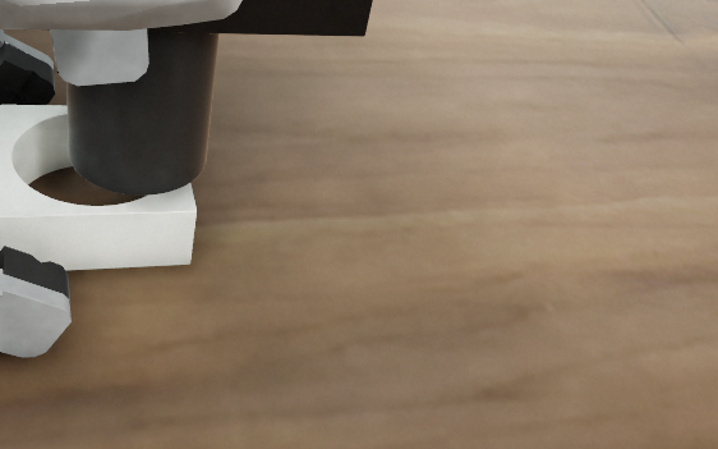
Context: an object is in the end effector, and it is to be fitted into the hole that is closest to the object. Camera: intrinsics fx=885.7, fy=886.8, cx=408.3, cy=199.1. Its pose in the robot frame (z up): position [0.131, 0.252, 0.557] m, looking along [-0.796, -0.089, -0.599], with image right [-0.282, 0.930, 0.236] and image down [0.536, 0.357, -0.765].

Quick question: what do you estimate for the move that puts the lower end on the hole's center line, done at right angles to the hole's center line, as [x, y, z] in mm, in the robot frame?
[5.7, -9.6, 0.0]

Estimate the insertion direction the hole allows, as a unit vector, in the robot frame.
[0.00, 0.00, -1.00]

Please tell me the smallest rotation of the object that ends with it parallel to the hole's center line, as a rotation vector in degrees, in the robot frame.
[-1, -1, 0]

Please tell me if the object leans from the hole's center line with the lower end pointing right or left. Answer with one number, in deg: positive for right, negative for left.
+1.2

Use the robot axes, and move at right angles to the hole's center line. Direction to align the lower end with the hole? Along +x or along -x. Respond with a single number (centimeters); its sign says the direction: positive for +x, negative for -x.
+0.6

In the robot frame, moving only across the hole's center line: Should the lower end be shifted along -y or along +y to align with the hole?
-y

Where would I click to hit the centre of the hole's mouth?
(95, 155)

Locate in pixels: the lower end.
(138, 153)

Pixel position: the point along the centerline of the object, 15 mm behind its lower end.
(140, 108)

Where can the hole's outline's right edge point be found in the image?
(174, 160)

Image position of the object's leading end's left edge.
(68, 150)

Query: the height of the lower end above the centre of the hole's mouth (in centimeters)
0.1

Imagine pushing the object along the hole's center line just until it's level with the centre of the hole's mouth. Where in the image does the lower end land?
(138, 157)

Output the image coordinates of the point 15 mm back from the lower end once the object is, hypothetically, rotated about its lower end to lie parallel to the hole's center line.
(142, 108)

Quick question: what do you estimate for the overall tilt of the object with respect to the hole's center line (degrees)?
1.3
